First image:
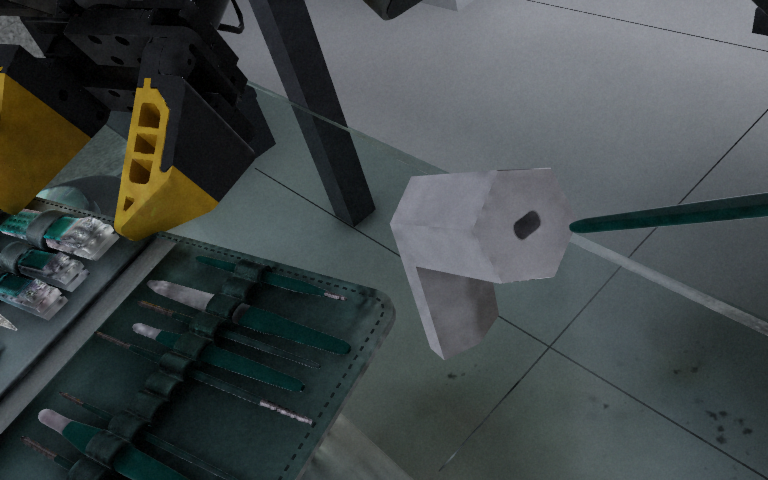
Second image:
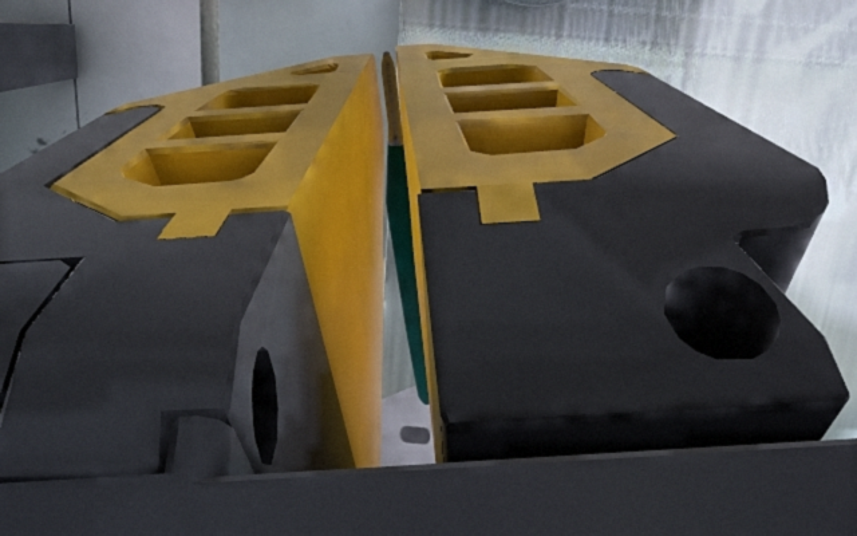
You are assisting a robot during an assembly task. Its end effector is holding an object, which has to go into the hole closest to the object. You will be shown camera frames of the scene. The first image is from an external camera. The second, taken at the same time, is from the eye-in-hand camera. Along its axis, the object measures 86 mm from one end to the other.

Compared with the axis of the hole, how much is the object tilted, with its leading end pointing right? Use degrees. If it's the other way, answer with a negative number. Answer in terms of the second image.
14.9
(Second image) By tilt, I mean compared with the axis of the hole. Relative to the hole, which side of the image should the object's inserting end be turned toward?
Left
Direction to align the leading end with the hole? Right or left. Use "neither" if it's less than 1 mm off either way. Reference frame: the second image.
neither
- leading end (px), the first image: [571, 227]
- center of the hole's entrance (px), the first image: [527, 225]
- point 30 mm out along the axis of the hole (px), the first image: [628, 230]
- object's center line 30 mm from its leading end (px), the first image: [725, 208]
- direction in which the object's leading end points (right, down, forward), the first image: [-0.60, 0.08, 0.80]
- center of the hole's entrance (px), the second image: [415, 435]
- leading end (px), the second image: [427, 401]
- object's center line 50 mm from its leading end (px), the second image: [406, 240]
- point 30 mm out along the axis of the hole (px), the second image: [442, 362]
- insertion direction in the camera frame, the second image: [-0.20, 0.67, 0.72]
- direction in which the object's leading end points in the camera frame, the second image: [0.07, 0.69, 0.72]
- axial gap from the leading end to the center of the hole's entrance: 14.6 mm
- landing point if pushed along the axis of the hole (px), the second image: [414, 434]
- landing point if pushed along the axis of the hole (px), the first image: [527, 224]
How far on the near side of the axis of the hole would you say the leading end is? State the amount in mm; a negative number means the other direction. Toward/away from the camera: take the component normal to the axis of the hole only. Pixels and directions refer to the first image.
-0.2
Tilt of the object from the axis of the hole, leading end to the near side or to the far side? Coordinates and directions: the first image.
near side
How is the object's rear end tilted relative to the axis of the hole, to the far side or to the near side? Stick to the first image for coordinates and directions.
far side
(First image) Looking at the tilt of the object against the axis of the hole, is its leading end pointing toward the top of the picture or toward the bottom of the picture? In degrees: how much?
down, 8.4 deg
